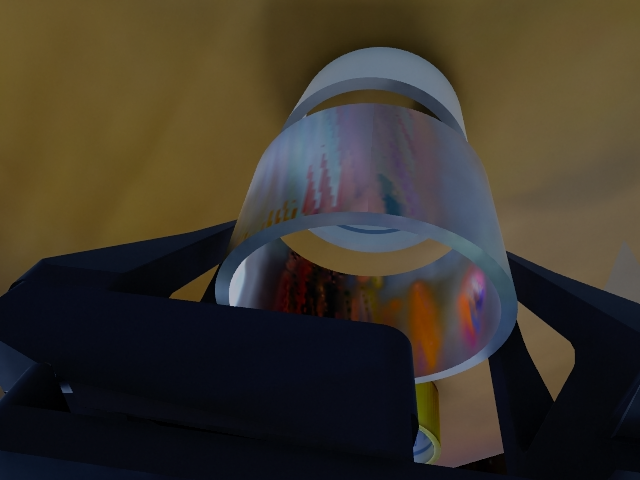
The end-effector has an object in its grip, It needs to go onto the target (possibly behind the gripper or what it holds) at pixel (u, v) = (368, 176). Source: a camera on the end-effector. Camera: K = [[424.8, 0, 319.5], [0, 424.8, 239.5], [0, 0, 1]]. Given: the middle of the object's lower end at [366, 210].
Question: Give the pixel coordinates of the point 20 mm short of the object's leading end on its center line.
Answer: [363, 250]
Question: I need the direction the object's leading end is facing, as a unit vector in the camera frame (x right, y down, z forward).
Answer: [0.12, -0.72, 0.68]
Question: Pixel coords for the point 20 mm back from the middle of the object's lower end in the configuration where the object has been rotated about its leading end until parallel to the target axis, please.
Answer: [360, 243]
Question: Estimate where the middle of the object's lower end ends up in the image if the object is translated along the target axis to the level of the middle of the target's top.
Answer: [374, 164]
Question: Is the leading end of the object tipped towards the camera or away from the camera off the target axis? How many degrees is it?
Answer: 8° towards
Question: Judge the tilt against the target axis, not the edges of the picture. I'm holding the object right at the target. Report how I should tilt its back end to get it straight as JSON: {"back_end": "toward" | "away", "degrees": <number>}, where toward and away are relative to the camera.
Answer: {"back_end": "toward", "degrees": 8}
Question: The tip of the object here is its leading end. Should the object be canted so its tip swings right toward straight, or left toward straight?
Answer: Right
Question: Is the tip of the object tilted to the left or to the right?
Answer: The tip is tilted to the left.
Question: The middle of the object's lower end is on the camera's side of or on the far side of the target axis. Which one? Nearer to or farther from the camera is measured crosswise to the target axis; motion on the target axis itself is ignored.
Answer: camera's side
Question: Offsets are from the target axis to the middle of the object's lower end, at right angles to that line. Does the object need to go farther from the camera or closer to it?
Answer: Farther from the camera, by 6.4 mm.
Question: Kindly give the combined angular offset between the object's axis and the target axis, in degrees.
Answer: 9
